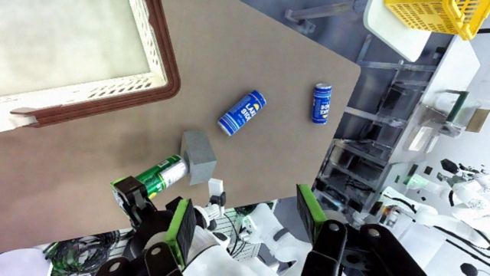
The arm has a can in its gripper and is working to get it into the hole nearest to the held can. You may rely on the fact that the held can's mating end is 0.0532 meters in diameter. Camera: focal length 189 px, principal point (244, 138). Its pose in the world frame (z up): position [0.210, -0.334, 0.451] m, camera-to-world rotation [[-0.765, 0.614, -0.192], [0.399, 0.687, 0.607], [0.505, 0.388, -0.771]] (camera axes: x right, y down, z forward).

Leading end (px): (180, 163)
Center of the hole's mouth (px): (186, 161)
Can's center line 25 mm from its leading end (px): (171, 169)
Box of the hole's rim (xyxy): [183, 149, 190, 174]
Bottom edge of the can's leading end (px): (185, 172)
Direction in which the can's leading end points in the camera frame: [0.56, -0.41, 0.72]
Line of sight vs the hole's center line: 78 degrees
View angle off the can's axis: 64 degrees
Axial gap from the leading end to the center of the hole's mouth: 13 mm
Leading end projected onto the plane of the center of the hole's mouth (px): (186, 162)
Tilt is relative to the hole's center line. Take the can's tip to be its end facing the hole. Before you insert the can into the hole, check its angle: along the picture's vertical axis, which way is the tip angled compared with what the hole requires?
Up
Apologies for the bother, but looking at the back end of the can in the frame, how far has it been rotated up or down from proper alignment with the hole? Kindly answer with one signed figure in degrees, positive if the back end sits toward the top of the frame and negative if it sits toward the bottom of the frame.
-21°
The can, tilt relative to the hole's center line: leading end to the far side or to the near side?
Far side
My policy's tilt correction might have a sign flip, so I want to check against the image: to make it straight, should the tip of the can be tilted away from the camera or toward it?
The tip should be tilted toward the camera.
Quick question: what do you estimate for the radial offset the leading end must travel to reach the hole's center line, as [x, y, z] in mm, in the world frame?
[-1.5, -2.2, 0.8]
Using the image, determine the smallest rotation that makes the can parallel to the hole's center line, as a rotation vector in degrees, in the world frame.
[14, 21, -9]
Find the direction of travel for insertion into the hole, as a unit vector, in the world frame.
[-0.83, 0.56, 0.00]
